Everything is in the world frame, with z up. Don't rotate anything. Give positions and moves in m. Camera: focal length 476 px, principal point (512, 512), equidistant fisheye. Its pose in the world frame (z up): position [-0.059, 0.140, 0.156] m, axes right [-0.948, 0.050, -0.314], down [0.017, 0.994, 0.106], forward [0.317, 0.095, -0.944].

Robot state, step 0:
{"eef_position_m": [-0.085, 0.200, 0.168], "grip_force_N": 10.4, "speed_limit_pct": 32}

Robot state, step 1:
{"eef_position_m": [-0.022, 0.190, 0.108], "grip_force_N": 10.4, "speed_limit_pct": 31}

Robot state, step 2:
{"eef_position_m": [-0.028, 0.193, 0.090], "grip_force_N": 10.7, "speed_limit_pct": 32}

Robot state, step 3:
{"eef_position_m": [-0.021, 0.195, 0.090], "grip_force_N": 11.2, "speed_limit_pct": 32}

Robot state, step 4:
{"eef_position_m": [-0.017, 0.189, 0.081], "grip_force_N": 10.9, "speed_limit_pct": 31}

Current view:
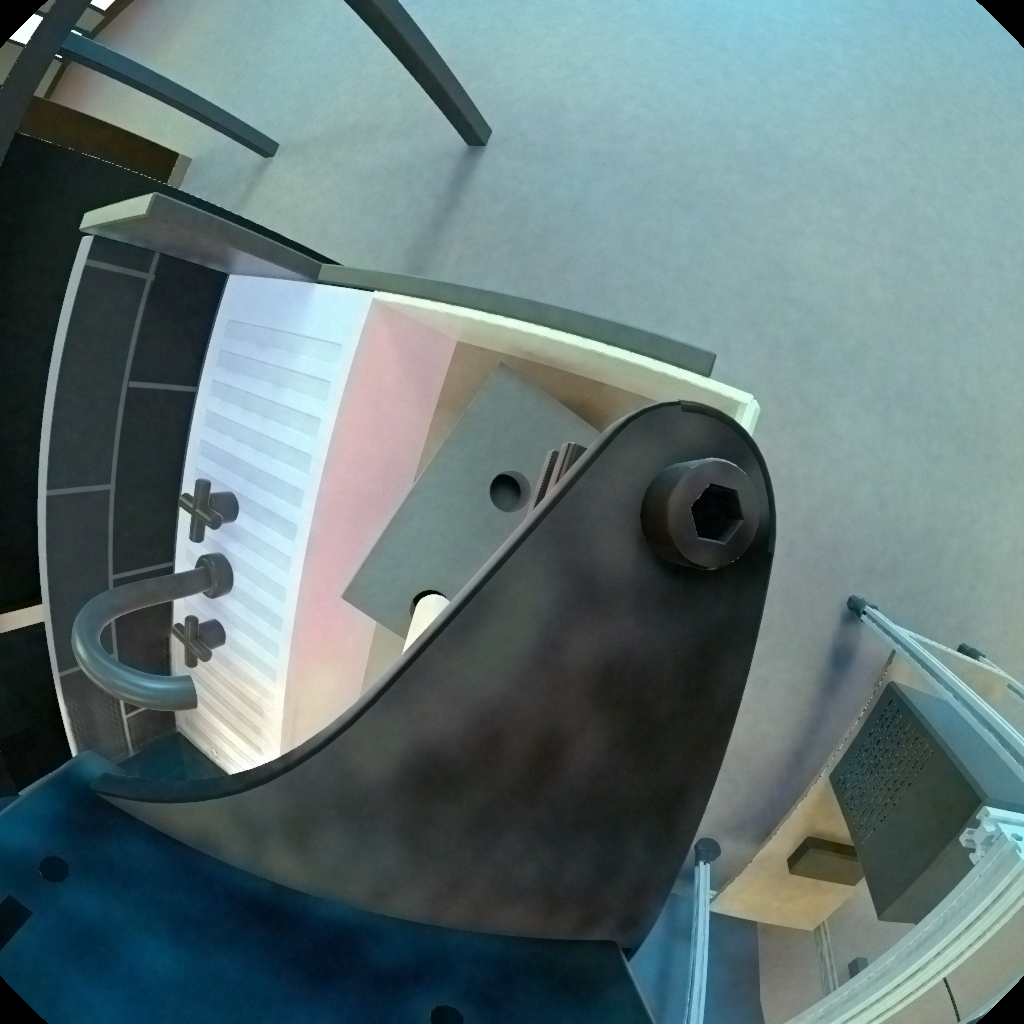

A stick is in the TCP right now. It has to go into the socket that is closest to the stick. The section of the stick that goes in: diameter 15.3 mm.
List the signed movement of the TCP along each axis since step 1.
[0.005, -0.001, -0.027]

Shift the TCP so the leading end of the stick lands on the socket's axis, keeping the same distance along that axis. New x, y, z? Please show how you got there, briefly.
Now at [-0.017, 0.189, 0.081]
Move by [0.002, 0.004, 0.001]
x: -0.017 + 0.002 = -0.015
y: 0.189 + 0.004 = 0.193
z: 0.081 + 0.001 = 0.082
So: [-0.015, 0.193, 0.082]

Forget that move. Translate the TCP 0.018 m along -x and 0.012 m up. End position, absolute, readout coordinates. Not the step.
[-0.035, 0.189, 0.093]
